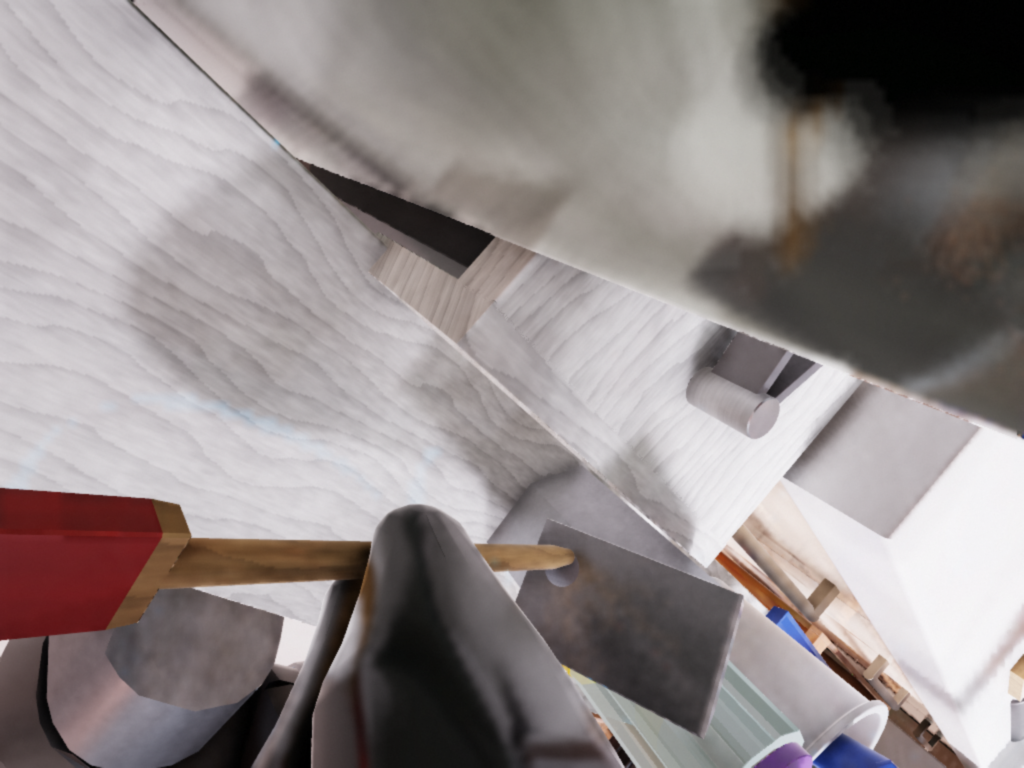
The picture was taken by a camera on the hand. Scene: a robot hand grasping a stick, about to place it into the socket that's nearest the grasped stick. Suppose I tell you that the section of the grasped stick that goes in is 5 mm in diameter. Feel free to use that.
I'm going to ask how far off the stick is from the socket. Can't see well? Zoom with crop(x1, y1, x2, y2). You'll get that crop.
crop(500, 500, 640, 640)
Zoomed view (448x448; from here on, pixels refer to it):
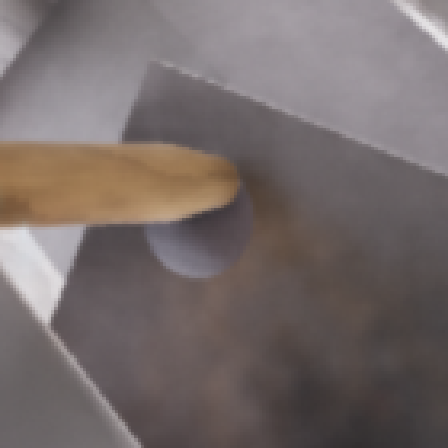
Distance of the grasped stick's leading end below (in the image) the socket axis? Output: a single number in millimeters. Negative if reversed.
-3.0
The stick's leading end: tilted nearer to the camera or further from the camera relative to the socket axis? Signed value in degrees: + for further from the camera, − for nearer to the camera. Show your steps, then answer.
Leading end at (225, 181)
20 mm back along its center line: (74, 183)
If it were straight, that would be at (138, 139)
The difference has a component of 46.7 px further from the camera
At about 15.26 px/mm, that's 46.7 / 15.26 = 3.1 mm
Its back end leans asin(3.1 / 20) = 9° that way, so its leading end points nearer to the camera
Final answer: -9
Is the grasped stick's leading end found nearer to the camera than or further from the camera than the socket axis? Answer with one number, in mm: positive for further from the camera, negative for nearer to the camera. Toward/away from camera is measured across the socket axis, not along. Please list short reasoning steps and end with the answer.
Leading end at (225, 181), socket at (198, 217)
Gap along the axis ≈ 0.8 mm
Pushed straight in, it lands at (228, 182)
Its miss has a component of 16.1 px nearer to the camera
Scale that way ≈ 13.62 px/mm
Offset = 16.1 / 13.62 = 1.2 mm
Final answer: -1.2
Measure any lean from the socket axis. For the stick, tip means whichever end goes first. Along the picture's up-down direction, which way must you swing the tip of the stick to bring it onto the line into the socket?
Downward
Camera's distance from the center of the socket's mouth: 13.3 cm
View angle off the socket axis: 17°
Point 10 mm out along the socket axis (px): (156, 200)
